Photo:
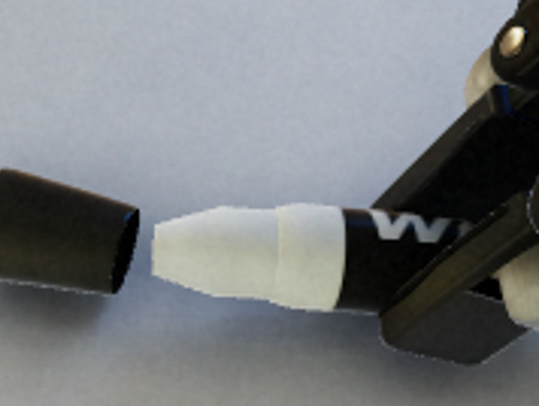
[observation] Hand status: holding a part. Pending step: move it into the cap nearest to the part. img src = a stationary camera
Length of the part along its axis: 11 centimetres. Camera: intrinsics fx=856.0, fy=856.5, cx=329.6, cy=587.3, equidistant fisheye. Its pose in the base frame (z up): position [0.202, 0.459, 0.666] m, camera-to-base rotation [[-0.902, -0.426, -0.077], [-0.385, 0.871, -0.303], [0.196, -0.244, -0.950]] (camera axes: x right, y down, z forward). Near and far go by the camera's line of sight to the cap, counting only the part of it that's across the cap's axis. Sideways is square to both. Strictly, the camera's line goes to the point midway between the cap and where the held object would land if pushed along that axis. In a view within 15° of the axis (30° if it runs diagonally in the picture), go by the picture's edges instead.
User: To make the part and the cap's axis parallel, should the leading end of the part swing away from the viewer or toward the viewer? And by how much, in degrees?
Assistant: 10° away

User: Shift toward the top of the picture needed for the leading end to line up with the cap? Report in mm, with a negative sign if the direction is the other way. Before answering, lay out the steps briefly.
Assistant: Leading end at (153, 249), cap at (123, 251)
Gap along the axis ≈ 5.3 mm
Pushed straight in, it lands at (121, 241)
Its miss has a component of 8.6 px toward the top of the picture
Scale that way ≈ 6.2 px/mm
Offset = 8.6 / 6.2 = 1.4 mm
Answer: -1.4

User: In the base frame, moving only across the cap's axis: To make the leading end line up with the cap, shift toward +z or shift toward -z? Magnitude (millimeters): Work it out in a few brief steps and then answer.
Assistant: Move toward the bottom of the picture ≈ 1.4 mm, along [-0.15, 0.80, -0.57]
Move away from the viewer ≈ 3.9 mm, along [0.12, -0.56, -0.82]
z: 1.4 × -0.57 + 3.9 × -0.82 = -4.0 mm
Answer: 4.0 mm -z

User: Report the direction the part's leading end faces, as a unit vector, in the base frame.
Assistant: [0.89, 0.45, 0.02]

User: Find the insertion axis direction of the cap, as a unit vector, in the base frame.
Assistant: [0.98, 0.19, 0.01]

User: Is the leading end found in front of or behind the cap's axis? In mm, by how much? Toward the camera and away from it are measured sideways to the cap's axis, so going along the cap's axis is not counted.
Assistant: Can't tell exactly from this view: probably between 7.0 mm in front and 4.0 mm behind. A closer look or another angle would help.

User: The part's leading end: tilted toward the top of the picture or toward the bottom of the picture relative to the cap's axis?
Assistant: Down
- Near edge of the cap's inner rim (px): (115, 249)
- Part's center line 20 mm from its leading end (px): (279, 255)
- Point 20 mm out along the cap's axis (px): (242, 281)
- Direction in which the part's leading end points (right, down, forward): [-0.97, 0.01, -0.23]
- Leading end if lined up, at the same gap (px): (155, 258)
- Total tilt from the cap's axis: 16°
